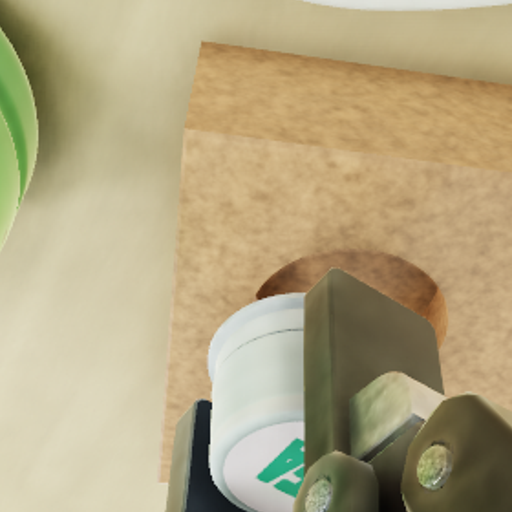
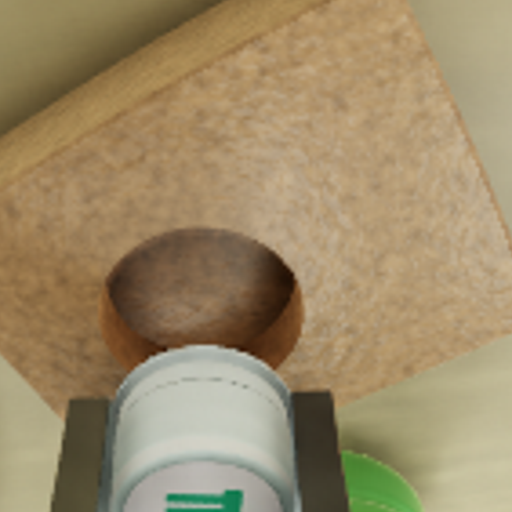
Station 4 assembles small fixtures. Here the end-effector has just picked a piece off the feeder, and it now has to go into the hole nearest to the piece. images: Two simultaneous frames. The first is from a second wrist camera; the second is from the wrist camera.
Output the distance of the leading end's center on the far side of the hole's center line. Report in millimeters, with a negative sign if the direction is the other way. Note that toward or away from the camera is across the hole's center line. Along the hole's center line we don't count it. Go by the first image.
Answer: -7
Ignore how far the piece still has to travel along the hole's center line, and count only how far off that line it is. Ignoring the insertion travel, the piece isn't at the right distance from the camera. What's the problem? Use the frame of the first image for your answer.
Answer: It's too close to the camera.
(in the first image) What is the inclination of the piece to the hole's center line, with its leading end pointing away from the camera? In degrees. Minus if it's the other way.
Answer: -0.4
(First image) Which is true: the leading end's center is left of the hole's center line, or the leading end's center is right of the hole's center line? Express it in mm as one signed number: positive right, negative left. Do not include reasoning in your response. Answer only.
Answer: -8
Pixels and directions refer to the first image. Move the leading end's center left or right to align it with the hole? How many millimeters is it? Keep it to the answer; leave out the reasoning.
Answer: Right, 8 mm
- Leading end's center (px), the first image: [302, 361]
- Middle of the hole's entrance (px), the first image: [347, 326]
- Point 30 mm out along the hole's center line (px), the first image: [353, 451]
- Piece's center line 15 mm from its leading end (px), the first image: [303, 429]
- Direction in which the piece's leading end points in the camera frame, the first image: [0.01, -0.69, 0.73]
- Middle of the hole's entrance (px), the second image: [201, 317]
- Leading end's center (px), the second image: [203, 419]
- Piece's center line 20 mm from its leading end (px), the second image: [203, 501]
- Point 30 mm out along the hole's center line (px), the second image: [203, 428]
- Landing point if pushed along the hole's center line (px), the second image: [202, 363]
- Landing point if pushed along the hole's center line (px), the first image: [303, 300]
